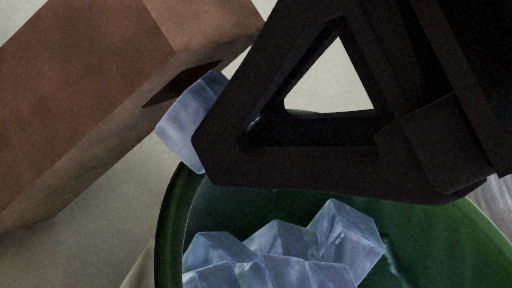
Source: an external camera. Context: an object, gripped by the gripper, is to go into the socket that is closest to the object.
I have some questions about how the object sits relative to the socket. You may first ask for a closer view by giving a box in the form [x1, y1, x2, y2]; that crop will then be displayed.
[70, 0, 240, 170]
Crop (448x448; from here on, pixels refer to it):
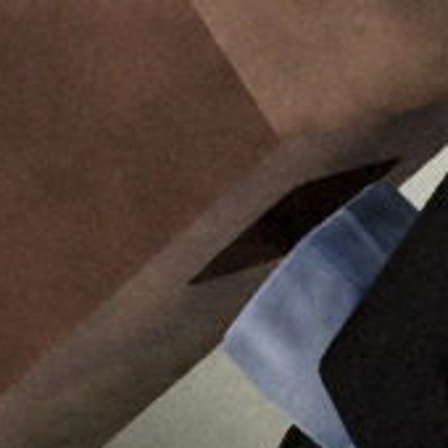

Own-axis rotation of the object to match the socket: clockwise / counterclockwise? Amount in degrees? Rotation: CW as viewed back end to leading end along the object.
clockwise, 1°

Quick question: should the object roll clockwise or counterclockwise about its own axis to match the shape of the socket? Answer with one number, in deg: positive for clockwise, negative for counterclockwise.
+1

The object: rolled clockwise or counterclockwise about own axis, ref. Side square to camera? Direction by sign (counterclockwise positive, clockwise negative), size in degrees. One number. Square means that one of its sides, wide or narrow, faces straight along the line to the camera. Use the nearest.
+35

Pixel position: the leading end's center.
[295, 256]

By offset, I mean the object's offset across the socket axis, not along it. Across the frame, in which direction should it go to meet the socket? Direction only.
right

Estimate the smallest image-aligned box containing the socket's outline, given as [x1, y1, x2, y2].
[178, 153, 409, 289]

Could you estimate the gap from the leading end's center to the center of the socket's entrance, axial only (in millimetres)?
4 mm

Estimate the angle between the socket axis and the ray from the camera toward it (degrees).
77°

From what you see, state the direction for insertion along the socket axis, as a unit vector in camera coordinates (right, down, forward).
[-0.53, -0.83, 0.17]

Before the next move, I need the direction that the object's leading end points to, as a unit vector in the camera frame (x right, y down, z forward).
[-0.71, -0.70, 0.03]

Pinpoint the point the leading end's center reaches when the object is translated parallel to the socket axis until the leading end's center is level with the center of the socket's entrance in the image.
[276, 226]

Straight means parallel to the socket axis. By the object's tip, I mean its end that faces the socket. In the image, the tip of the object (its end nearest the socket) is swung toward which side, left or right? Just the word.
left

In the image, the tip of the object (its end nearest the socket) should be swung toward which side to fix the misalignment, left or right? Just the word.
right

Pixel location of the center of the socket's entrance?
[294, 221]

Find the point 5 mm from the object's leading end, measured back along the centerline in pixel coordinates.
[331, 291]

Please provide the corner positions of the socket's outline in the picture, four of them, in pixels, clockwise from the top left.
[178, 289], [295, 184], [409, 153], [293, 255]

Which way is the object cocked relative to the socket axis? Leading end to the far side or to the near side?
near side

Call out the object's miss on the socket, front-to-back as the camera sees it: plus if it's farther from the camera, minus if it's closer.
-3 mm

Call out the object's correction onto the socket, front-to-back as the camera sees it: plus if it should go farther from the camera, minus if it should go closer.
+3 mm

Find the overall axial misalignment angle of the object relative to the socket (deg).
15°
